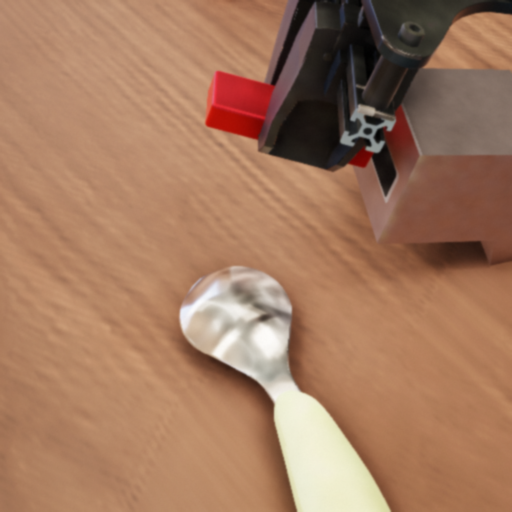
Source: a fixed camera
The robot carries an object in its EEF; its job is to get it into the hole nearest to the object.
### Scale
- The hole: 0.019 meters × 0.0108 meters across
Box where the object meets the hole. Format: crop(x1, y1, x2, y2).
crop(140, 0, 450, 310)
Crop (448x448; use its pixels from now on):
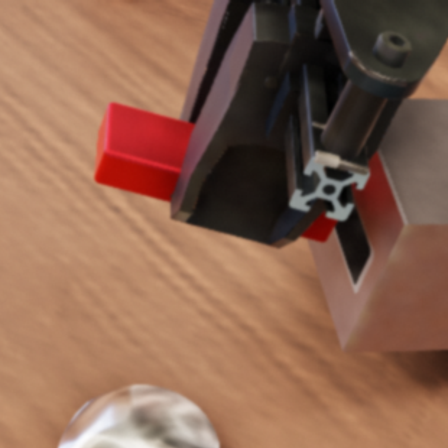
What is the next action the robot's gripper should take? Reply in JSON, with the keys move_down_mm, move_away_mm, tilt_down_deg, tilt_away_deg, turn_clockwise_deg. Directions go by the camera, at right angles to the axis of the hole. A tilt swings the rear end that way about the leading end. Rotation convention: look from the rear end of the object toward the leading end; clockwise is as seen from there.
{"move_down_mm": 6.1, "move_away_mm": -3.3, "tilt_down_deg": 15, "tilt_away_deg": -5, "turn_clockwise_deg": 4}
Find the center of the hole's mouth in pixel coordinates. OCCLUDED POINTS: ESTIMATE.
(350, 233)
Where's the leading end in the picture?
(332, 203)
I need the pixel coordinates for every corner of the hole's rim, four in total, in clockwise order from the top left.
(346, 180), (371, 251), (354, 286), (331, 216)
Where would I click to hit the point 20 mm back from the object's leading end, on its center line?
(239, 178)
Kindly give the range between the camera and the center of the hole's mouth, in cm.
29.5 cm
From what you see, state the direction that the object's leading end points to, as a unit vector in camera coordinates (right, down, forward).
[0.95, 0.23, 0.21]
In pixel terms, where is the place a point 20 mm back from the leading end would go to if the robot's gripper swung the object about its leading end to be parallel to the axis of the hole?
(238, 203)
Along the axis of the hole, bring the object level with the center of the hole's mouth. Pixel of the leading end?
(344, 203)
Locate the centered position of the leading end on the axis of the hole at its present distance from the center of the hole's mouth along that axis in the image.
(338, 233)
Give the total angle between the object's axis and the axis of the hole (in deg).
15.4
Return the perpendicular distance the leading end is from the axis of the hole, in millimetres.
7
